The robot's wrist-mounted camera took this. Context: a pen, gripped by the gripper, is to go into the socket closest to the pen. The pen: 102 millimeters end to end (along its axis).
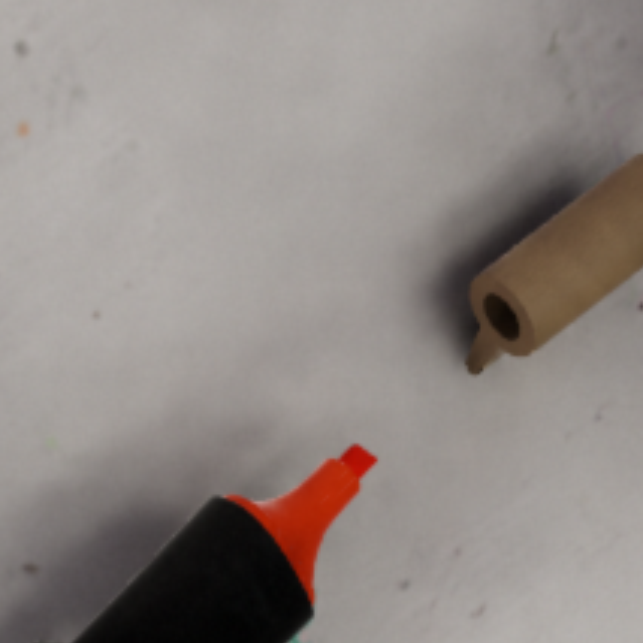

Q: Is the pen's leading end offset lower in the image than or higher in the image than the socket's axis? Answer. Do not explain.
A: Lower
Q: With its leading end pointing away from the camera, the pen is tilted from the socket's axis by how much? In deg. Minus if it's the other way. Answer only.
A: +11
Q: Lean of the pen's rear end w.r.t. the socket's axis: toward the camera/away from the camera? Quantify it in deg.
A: 11° toward
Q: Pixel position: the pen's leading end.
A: [368, 449]
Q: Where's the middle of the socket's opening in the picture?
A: [501, 317]
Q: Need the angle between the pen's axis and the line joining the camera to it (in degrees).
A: 61
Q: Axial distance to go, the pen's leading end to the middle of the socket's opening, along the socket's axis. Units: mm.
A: 32.5 mm
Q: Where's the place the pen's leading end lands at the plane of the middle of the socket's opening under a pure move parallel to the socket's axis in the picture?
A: [515, 335]
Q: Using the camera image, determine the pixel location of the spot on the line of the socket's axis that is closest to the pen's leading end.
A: [354, 431]
